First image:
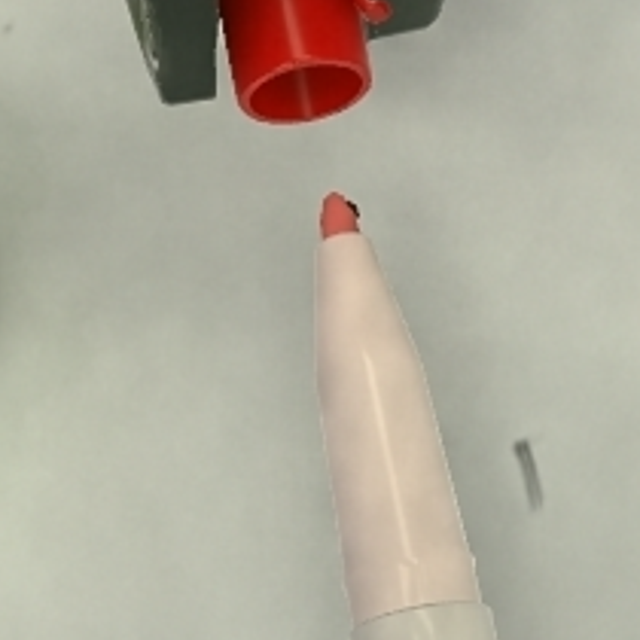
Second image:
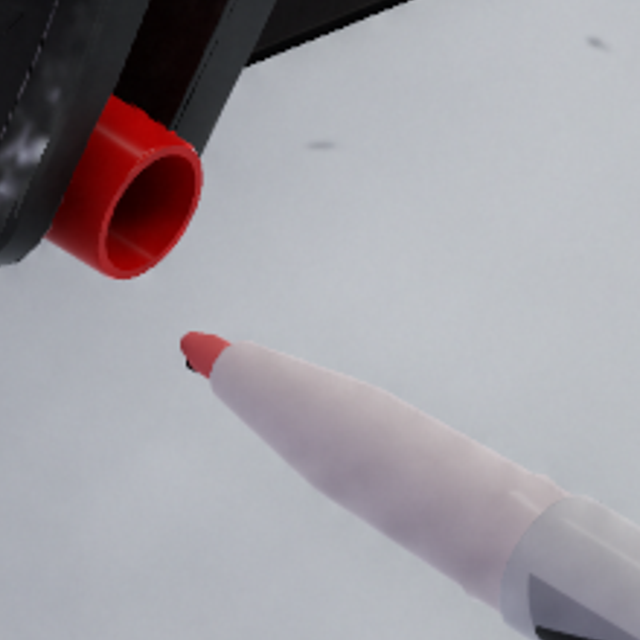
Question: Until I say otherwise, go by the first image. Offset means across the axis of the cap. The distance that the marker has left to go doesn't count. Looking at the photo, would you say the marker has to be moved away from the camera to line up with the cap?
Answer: No
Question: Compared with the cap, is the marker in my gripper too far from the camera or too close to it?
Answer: It's too far from the camera.
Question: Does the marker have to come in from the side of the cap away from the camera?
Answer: Yes
